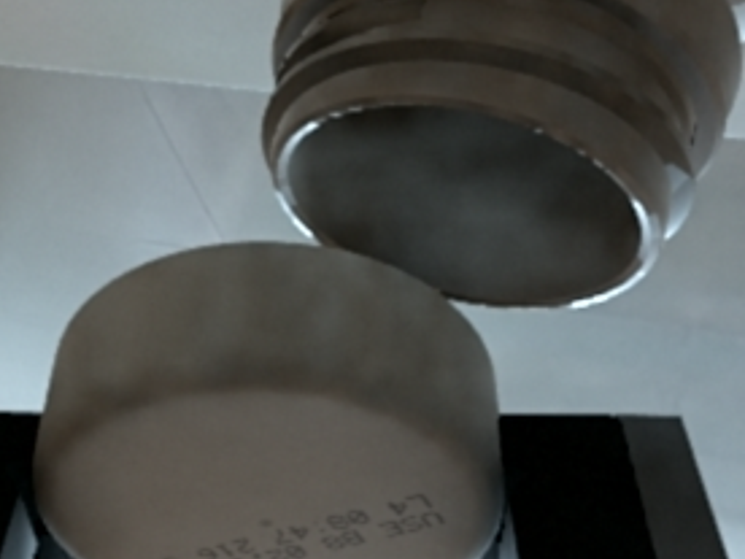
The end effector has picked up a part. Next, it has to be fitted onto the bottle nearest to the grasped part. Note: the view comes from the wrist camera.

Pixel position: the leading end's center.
(273, 396)
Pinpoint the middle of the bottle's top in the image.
(455, 219)
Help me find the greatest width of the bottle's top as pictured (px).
405 px
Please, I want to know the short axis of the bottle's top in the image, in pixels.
202 px
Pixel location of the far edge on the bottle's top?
(422, 298)
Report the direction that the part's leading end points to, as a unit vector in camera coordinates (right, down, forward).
[0.06, -0.73, 0.68]
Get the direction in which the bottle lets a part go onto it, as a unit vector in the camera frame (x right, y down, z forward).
[0.30, -0.88, 0.37]
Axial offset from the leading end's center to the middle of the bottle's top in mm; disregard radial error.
16 mm
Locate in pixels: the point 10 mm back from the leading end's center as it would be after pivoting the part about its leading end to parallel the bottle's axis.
(238, 503)
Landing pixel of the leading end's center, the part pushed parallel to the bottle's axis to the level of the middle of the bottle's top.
(322, 241)
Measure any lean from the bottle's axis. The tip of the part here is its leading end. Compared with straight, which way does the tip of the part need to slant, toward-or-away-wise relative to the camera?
Toward the camera
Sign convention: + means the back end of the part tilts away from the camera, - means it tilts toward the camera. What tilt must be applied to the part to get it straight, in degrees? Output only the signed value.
+20.7
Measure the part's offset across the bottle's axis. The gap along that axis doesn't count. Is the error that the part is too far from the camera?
Yes
